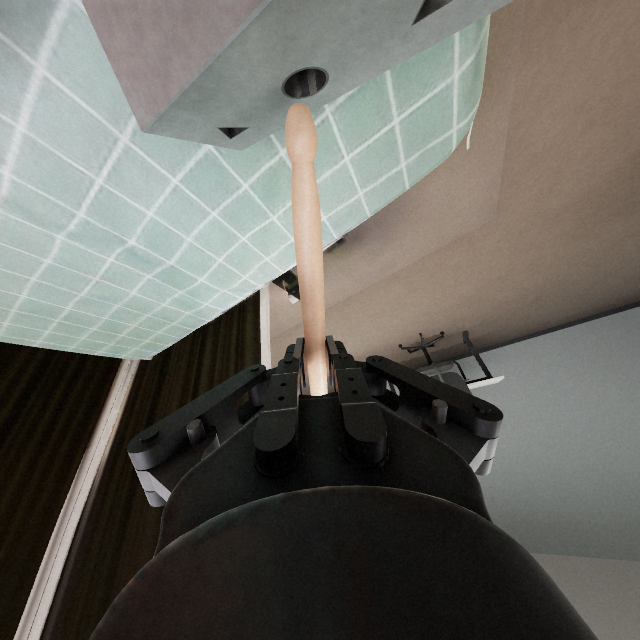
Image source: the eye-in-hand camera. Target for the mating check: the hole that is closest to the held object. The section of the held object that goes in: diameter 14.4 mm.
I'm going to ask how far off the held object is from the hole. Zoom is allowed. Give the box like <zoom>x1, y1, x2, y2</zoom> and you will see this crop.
<zoom>130, 0, 360, 230</zoom>
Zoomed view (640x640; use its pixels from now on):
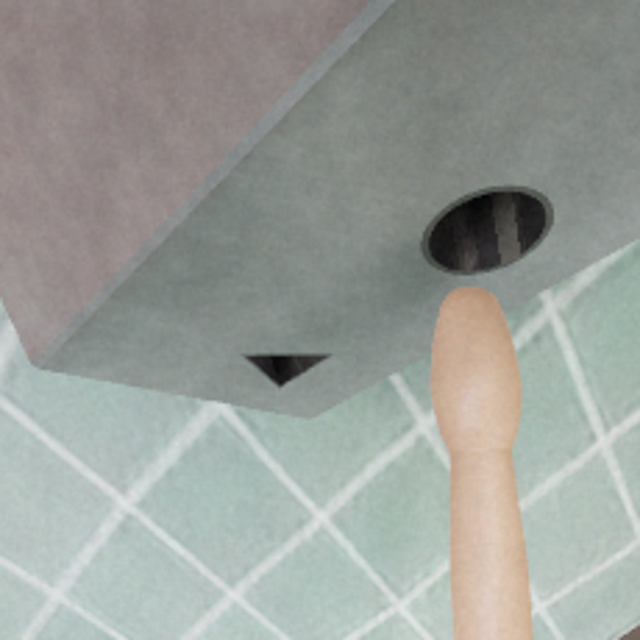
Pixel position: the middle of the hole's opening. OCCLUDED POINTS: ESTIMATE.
[487, 234]
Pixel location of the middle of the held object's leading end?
[469, 292]
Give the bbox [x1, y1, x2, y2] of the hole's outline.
[428, 191, 546, 271]
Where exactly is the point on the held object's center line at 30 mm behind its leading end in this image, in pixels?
[486, 535]
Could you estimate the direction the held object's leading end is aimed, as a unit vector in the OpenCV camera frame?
[-0.04, -0.84, -0.55]
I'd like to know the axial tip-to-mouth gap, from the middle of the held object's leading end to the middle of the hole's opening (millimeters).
6 mm
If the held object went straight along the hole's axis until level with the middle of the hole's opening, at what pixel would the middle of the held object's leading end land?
[458, 230]
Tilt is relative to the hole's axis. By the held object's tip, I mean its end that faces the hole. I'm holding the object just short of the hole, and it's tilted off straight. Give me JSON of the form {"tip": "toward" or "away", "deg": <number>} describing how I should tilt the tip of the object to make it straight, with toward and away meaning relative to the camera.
{"tip": "away", "deg": 6}
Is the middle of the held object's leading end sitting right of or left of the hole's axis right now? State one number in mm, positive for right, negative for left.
-4
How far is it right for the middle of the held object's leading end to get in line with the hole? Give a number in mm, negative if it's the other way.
4
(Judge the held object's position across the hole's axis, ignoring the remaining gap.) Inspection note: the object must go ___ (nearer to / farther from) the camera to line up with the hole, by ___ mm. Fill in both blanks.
Farther from, 3 mm
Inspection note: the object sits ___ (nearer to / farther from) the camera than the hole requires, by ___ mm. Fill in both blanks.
Nearer to, 3 mm
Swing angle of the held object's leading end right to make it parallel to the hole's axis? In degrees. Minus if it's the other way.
-8
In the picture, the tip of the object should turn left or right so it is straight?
left
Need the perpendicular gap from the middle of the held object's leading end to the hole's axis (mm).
5 mm
